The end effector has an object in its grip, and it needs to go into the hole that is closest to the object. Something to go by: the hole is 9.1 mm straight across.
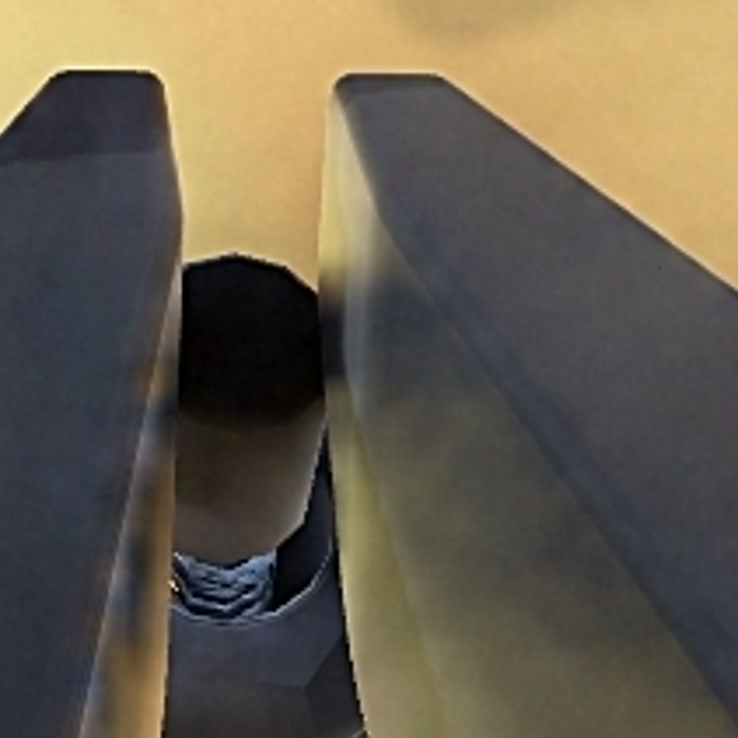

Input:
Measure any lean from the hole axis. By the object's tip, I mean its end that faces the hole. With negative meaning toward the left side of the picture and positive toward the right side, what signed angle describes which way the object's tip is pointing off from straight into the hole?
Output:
-2°
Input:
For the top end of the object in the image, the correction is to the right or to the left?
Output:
left
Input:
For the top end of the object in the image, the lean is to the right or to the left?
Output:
right
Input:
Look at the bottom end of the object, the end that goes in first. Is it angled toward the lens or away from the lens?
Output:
toward
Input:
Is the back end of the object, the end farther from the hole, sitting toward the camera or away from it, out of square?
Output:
Away from it
